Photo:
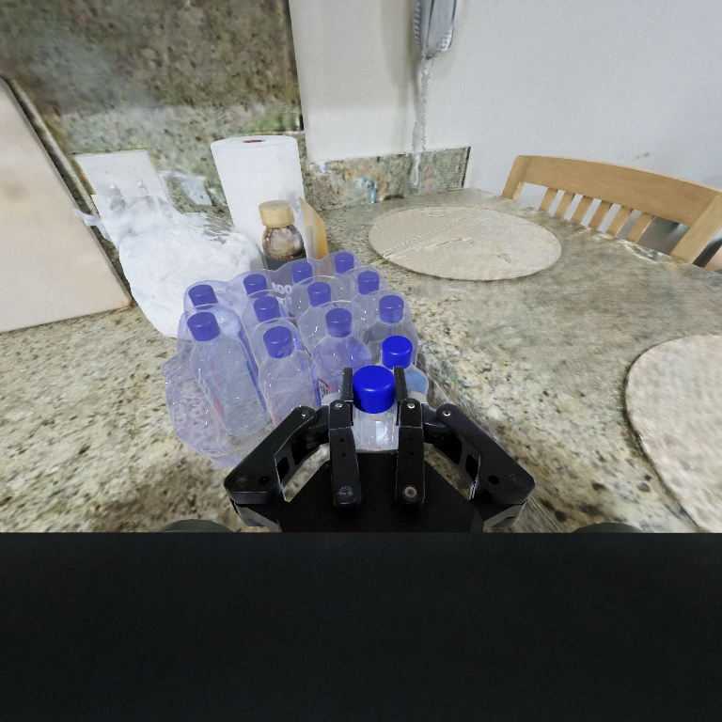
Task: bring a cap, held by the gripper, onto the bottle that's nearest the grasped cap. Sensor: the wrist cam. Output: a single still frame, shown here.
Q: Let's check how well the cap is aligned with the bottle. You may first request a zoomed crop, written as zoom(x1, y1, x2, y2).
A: zoom(310, 350, 410, 450)
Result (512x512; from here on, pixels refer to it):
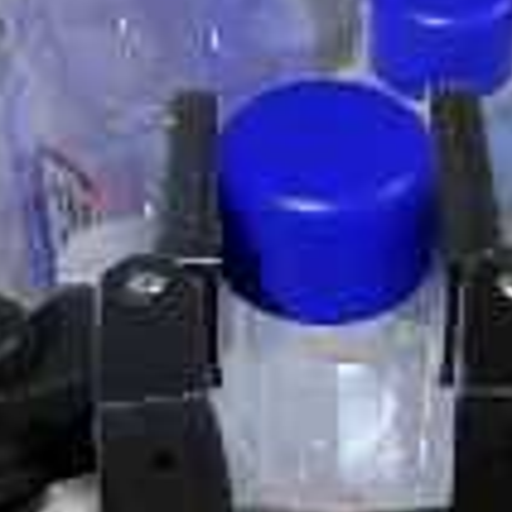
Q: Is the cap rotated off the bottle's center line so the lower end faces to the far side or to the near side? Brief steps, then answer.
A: If it were straight, the cap would be seen about 39° from end-on
It's seen about 48° from end-on
Its upper end leans 48 - 39 = 9° to the far side, so its lower end points to the near side
Answer: near side
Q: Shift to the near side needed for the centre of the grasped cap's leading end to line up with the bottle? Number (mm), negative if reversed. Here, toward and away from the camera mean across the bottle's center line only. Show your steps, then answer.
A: Lower end at x=323, y=251, bottle at x=310, y=330
Gap along the axis ≈ 17.9 mm
Pushed straight on, it lands at x=322, y=329
Its miss has a component of 0.6 px to the far side
Scale that way ≈ 5.65 px/mm
Offset = 0.6 / 5.65 = 0.1 mm
Answer: 0.1
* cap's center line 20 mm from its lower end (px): x=325, y=134
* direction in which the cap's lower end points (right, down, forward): [0.01, 0.82, 0.57]
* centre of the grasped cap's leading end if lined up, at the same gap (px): x=310, y=251
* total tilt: 9 degrees
